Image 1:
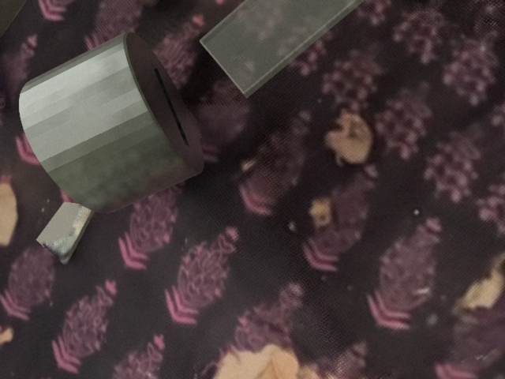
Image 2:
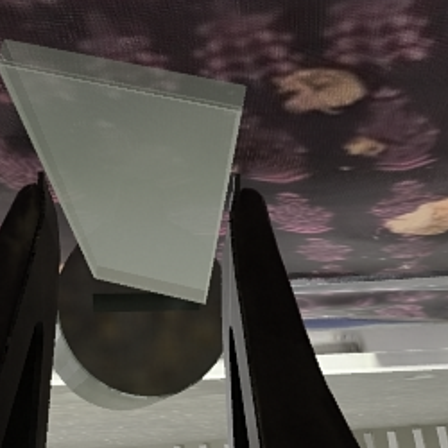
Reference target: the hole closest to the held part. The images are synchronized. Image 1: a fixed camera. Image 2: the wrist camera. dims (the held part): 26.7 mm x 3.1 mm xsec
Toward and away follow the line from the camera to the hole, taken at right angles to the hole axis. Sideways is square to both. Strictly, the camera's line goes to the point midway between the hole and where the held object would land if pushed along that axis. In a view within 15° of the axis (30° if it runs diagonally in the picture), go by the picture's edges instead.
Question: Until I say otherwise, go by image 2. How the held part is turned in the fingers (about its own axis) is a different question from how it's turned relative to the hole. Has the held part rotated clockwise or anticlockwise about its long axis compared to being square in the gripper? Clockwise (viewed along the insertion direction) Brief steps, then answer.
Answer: Across its leading end, its midline runs from (96, 271) to (206, 297)
Square in the fingers, that would run from (94, 284) to (207, 284)
So it's rolled about 13° clockwise
Answer: Clockwise

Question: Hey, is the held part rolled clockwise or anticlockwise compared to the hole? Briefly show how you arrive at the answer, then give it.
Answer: Across its leading end, its midline runs from (96, 271) to (206, 297)
Matched to the hole, that would run from (94, 288) to (207, 280)
So it's rolled about 17° clockwise
Answer: Clockwise

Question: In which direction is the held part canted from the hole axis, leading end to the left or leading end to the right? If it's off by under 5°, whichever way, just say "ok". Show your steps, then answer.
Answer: Leading end at (150, 284)
50 mm back along its center line: (141, 222)
If it were straight, that would be at (215, 216)
The difference has a component of 71.4 px to the left
At about 5.57 px/mm, that's 71.4 / 5.57 = 12.8 mm
Its back end leans asin(12.8 / 50) = 15° that way, so its leading end points to the right
Answer: Right

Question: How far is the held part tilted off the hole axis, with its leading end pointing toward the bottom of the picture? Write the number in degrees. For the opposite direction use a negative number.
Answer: -2

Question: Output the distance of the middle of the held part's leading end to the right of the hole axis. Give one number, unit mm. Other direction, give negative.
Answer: -3.5

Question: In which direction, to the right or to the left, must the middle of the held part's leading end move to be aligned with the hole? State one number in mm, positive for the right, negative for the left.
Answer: 3.5

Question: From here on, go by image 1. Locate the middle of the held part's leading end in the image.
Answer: (222, 68)

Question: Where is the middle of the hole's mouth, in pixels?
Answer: (170, 105)

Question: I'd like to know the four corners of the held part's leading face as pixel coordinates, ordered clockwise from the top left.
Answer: (198, 40), (243, 93), (246, 98), (203, 46)

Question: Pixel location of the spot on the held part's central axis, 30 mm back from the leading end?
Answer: (297, 3)

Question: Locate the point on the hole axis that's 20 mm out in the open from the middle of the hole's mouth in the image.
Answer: (227, 78)

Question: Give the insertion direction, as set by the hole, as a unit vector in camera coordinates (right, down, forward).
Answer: [-0.91, 0.39, 0.10]

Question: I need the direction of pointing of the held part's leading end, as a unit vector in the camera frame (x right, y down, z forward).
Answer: [-0.78, 0.62, 0.10]

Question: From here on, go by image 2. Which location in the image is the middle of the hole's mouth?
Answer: (146, 301)

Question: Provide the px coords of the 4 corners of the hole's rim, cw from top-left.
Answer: (92, 293), (198, 292), (199, 310), (92, 312)

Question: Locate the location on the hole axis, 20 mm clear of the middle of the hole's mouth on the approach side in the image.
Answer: (165, 283)

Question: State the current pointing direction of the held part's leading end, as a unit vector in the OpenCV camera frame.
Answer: [0.04, 0.42, 0.91]

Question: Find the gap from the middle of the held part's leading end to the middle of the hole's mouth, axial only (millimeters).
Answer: 19.6 mm

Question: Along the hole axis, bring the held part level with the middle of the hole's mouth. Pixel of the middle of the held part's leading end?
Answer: (133, 302)

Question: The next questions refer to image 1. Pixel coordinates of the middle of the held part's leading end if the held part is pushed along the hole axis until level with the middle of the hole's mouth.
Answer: (166, 95)

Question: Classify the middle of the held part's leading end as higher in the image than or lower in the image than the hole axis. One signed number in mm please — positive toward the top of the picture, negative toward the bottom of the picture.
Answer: 3.3

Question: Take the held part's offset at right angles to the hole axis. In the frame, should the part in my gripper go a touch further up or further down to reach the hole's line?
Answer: down
